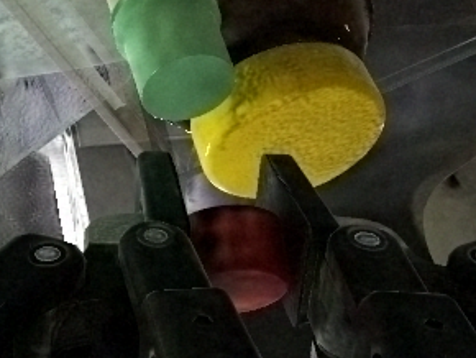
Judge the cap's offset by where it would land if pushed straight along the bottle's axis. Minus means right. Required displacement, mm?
-2.7 mm

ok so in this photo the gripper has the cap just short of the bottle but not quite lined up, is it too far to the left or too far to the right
too far to the left

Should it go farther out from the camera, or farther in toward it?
Farther in toward the camera, 11.5 mm.

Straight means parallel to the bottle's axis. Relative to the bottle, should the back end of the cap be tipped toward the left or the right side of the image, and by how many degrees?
Toward the right side, 9 degrees

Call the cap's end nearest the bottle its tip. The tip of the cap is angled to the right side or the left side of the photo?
It is angled to the right side.
